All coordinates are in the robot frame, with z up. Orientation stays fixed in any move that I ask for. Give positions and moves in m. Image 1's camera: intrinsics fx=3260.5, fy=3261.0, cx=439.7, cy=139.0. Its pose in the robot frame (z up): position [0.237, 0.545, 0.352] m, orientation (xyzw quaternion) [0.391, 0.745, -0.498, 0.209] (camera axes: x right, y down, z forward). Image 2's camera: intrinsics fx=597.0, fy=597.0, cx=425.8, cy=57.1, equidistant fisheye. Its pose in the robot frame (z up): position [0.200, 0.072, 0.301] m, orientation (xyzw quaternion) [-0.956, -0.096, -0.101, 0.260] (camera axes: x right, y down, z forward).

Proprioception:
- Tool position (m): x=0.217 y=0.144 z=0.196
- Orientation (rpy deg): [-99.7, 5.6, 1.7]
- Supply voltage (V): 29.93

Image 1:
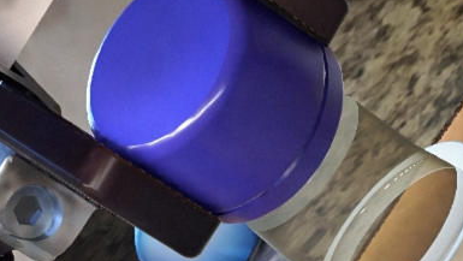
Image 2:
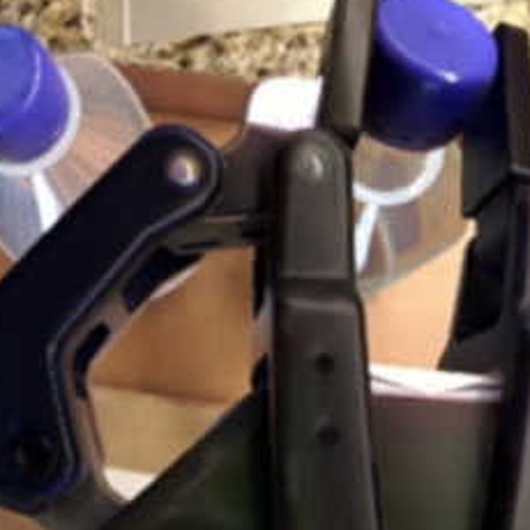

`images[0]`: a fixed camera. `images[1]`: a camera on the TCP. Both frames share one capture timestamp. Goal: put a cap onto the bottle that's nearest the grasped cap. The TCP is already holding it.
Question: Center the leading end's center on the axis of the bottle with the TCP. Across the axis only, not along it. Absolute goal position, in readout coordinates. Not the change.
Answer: x=0.218 y=0.144 z=0.196
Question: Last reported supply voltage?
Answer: 29.93 V
